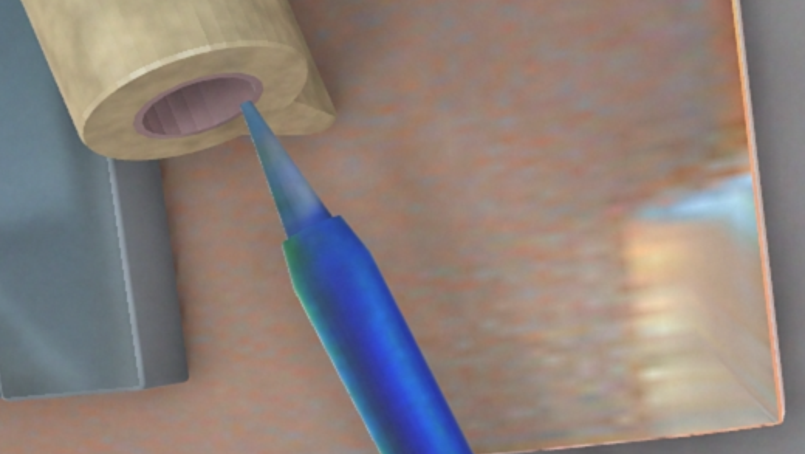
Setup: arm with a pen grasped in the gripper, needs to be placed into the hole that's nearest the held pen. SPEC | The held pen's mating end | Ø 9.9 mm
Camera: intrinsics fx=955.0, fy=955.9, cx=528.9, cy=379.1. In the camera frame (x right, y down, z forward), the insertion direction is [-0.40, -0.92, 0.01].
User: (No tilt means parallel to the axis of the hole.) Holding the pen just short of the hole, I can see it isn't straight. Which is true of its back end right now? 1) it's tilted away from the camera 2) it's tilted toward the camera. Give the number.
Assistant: 1
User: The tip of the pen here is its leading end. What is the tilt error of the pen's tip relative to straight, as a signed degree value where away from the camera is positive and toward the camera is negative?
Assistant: -7°
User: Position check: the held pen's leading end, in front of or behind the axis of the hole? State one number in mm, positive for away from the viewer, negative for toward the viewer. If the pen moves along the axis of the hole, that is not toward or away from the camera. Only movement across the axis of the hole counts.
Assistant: -2
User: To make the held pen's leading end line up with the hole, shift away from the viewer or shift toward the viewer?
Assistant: Away
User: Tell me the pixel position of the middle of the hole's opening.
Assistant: [199, 107]
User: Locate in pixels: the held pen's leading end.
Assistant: [245, 103]
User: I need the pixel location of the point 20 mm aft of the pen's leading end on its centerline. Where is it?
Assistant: [316, 240]
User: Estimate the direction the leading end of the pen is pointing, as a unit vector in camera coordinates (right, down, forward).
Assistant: [-0.44, -0.89, -0.12]
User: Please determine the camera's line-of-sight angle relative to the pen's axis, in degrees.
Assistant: 76
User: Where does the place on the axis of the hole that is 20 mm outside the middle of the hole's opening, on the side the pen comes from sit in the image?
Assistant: [258, 243]
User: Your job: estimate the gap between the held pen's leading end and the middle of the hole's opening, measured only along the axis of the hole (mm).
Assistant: 3
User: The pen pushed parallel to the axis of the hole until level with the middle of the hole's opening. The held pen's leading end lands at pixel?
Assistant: [238, 86]
